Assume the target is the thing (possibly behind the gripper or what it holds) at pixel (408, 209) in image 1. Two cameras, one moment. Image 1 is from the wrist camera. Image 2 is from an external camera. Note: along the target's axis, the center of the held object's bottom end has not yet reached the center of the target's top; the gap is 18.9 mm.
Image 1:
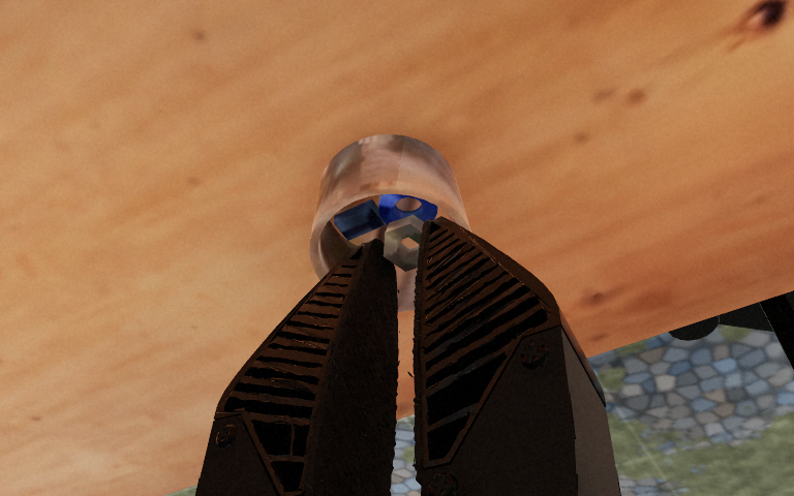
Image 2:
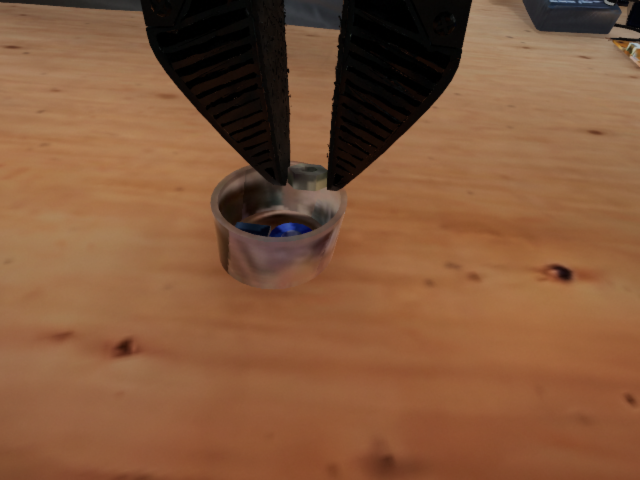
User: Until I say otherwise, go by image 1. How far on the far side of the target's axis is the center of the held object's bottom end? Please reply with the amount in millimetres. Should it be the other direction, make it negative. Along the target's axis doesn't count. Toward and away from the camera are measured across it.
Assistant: -6.4
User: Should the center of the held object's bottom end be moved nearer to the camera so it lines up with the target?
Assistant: No
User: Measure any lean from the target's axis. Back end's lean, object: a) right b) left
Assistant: b
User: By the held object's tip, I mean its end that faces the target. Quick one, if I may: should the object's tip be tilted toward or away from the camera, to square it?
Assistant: Toward
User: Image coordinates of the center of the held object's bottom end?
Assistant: (410, 238)
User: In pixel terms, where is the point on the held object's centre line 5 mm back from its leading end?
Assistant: (407, 248)
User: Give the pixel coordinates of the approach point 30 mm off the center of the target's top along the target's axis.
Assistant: (407, 289)
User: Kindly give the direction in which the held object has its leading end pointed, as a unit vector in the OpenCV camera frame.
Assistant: [0.17, -0.48, 0.86]
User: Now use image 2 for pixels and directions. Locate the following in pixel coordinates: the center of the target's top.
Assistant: (292, 237)
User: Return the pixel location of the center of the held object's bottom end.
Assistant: (307, 184)
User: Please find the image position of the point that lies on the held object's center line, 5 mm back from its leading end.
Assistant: (308, 169)
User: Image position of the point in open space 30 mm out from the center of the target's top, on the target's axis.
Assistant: (294, 161)
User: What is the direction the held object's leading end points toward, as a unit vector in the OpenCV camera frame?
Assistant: [-0.06, 0.89, 0.44]
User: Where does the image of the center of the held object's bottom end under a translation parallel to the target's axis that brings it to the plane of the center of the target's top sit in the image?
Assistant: (305, 229)
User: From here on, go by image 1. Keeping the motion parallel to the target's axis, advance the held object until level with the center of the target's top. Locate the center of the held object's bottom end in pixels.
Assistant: (411, 190)
